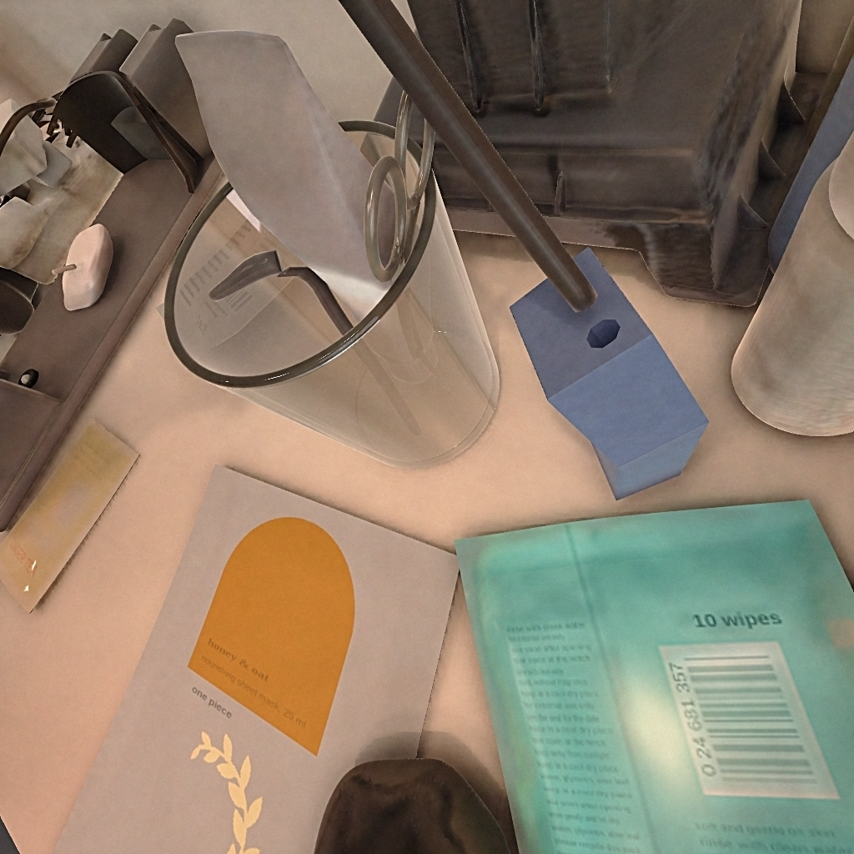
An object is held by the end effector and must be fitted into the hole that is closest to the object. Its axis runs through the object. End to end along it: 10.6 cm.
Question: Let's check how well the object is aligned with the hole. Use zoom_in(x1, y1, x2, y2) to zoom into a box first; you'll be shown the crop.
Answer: zoom_in(410, 190, 620, 400)
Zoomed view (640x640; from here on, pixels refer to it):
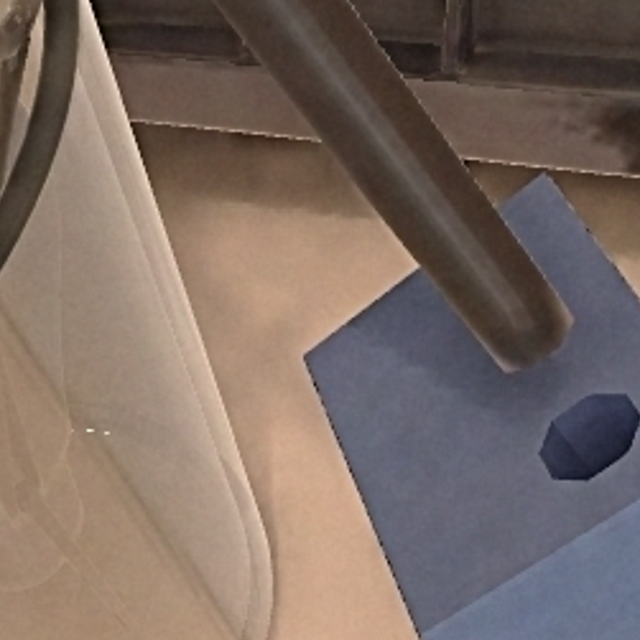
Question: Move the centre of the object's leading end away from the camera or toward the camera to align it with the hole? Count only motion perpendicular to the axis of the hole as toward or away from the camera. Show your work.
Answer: Leading end at (535,340), hole at (588,437)
Gap along the axis ≈ 8.2 mm
Pushed straight in, it lands at (591,416)
Its miss has a component of 15.6 px away from the camera
Scale that way ≈ 10.76 px/mm
Offset = 15.6 / 10.76 = 1.4 mm
Answer: Toward
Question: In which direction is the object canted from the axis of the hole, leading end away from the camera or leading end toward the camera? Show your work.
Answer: If it were straight, the object would be seen about 49° from end-on
It's seen about 61° from end-on
Its rear end leans 61 - 49 = 12° away from the camera, so its leading end points toward the camera
Answer: Toward
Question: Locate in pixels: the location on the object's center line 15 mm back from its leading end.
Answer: (403,153)
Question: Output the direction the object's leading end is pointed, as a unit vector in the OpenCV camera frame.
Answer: [0.67, 0.58, 0.46]
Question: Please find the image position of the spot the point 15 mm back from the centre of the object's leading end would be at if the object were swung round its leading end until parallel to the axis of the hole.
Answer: (413,177)
